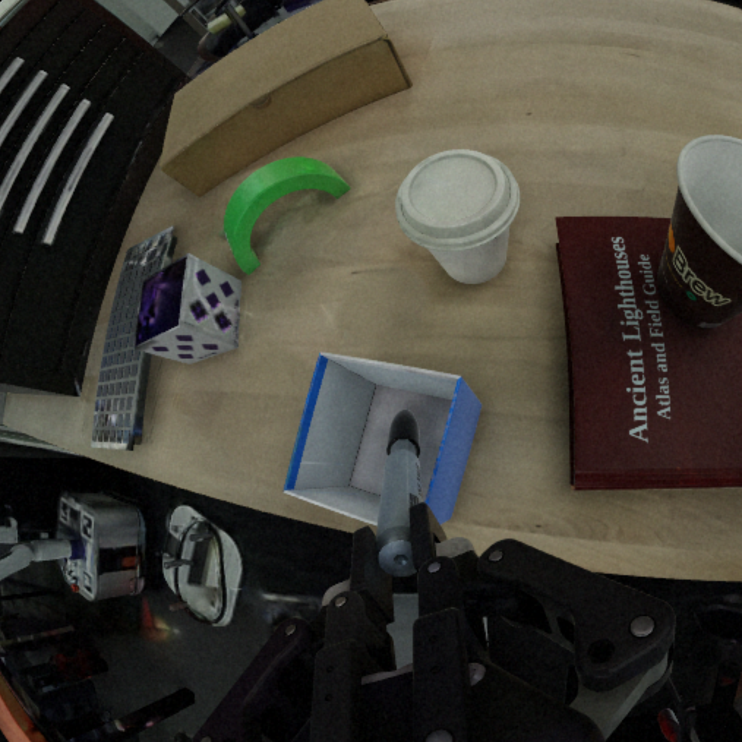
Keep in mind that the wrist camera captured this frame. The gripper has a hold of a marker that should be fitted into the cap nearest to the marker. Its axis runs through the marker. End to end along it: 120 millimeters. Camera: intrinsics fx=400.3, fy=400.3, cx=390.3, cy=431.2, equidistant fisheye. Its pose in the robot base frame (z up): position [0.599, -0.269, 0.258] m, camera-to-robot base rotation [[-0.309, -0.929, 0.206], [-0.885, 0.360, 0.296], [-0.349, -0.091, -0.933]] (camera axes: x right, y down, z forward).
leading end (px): x=403, y=450
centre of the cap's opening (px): x=403, y=451
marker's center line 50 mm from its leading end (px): x=402, y=484
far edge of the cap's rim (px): x=402, y=463
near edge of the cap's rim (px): x=404, y=439
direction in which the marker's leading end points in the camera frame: [0.03, -0.31, 0.95]
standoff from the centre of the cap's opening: 0.31 cm
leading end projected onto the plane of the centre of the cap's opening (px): x=403, y=448
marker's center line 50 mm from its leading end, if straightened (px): x=400, y=499
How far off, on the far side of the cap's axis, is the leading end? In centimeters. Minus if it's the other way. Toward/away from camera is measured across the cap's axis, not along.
-0.27
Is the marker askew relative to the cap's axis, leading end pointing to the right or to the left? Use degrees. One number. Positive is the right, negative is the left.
-1
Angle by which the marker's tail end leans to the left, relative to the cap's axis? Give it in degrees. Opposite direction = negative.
-1
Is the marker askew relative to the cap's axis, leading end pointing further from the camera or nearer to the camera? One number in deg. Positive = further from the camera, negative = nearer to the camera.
11
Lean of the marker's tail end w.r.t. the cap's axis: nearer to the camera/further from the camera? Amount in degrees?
nearer, 11°
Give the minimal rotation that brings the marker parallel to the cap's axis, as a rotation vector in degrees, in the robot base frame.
[-5, -9, -4]
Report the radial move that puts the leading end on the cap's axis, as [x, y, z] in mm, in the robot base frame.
[-2.0, 1.1, -1.5]
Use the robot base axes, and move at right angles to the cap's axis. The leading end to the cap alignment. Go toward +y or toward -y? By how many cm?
+y, 0.11 cm
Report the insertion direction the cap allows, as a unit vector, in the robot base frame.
[0.61, 0.03, -0.79]
